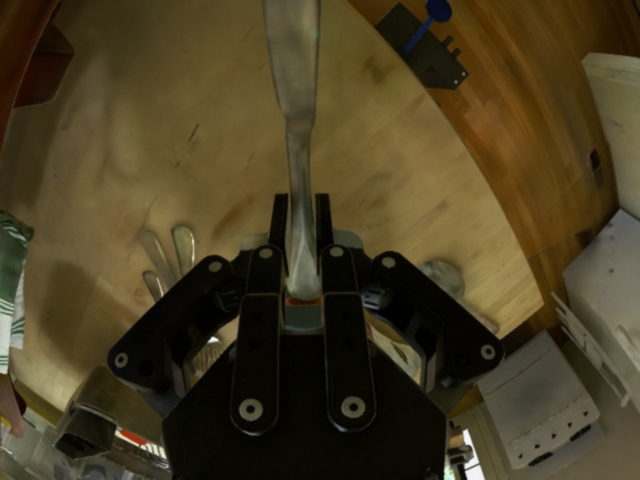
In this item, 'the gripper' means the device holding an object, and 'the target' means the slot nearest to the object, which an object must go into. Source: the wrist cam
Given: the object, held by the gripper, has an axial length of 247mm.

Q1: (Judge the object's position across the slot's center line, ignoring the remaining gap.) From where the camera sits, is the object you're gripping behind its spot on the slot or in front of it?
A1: In front
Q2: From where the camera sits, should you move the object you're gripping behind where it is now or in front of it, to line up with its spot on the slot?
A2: Behind
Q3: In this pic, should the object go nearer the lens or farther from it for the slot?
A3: Farther
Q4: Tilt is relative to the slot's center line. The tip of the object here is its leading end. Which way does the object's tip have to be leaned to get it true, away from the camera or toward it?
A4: Toward
